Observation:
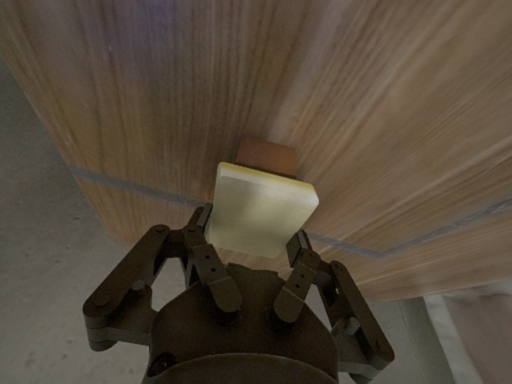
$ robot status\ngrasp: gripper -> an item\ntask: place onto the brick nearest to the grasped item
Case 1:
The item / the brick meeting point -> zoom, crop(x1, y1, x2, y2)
crop(190, 110, 360, 280)
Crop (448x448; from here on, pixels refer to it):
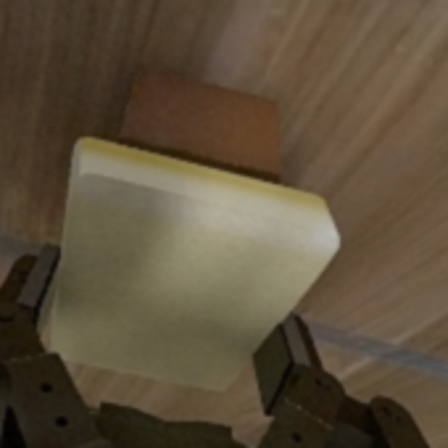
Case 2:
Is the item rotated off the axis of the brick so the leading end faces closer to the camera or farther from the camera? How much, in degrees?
3° farther
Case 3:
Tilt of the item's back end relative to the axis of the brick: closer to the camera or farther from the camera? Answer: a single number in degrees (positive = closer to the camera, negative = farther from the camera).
3
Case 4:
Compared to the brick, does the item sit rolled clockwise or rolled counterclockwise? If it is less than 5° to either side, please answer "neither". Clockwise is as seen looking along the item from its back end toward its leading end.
neither
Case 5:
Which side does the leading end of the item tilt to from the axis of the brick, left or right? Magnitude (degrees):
0°
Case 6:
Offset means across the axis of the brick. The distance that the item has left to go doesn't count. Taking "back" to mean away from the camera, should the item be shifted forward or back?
back
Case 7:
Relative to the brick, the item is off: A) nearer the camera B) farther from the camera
A
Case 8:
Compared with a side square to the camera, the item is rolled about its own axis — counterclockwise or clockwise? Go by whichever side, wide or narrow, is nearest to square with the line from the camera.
clockwise
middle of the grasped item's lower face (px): [164, 268]
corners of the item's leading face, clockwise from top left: [78, 130], [326, 193], [217, 354], [53, 319]
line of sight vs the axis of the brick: 54°
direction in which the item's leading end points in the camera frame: [0.10, -0.73, 0.68]
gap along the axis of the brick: 15.1 mm
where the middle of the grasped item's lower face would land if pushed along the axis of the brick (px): [169, 235]
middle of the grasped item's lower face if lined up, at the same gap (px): [162, 282]
